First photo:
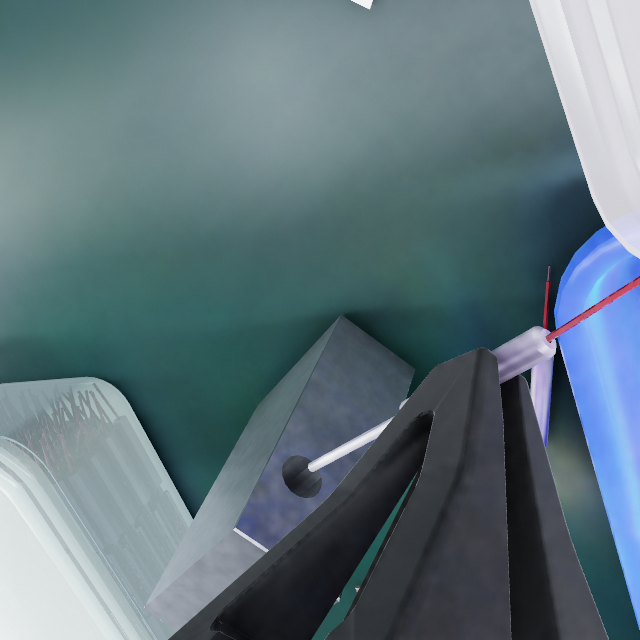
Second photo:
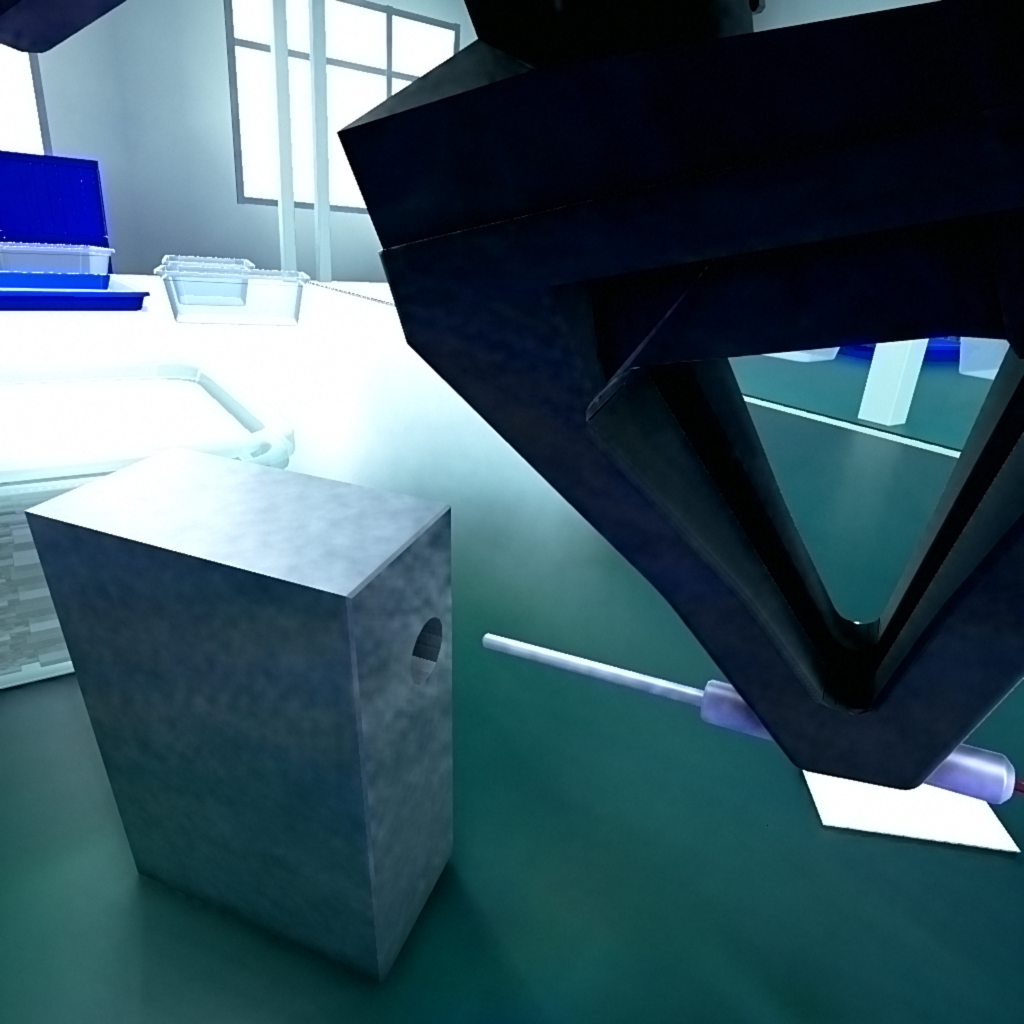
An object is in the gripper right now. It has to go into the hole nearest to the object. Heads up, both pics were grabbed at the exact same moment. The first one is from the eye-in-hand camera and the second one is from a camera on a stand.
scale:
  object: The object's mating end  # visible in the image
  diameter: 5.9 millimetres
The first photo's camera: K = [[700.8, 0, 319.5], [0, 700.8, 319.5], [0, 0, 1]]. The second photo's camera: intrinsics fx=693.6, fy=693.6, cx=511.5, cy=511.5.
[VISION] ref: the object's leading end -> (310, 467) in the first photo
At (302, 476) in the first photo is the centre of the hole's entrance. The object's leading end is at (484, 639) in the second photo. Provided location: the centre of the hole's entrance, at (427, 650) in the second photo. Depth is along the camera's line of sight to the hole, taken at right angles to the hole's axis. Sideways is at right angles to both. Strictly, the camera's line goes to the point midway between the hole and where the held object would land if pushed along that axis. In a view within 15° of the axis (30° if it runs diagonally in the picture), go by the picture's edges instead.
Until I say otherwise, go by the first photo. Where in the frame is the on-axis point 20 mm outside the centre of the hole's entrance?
(343, 440)
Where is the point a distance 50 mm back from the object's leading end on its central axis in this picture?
(455, 388)
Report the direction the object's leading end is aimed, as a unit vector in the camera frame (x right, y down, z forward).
[-0.57, 0.45, 0.69]
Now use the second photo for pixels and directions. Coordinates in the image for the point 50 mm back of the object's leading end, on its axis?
(806, 728)
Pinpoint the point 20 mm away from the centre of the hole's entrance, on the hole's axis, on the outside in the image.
(537, 681)
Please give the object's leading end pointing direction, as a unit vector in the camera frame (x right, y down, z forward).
[-0.89, -0.16, 0.44]
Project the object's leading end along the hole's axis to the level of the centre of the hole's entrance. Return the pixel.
(431, 625)
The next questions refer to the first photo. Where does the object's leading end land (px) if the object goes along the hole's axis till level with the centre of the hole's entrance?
(291, 484)
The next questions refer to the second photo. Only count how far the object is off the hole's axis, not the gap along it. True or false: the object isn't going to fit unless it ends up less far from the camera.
False
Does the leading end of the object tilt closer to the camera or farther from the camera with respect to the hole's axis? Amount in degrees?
farther, 8 degrees
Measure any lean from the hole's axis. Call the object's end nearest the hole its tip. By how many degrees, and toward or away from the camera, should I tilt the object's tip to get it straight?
8 degrees, toward the camera.
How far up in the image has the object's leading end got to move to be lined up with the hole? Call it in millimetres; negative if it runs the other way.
-4.3
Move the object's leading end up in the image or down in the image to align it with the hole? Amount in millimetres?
down, 4.3 mm
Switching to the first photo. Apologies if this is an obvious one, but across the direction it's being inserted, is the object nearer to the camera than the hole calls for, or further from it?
nearer
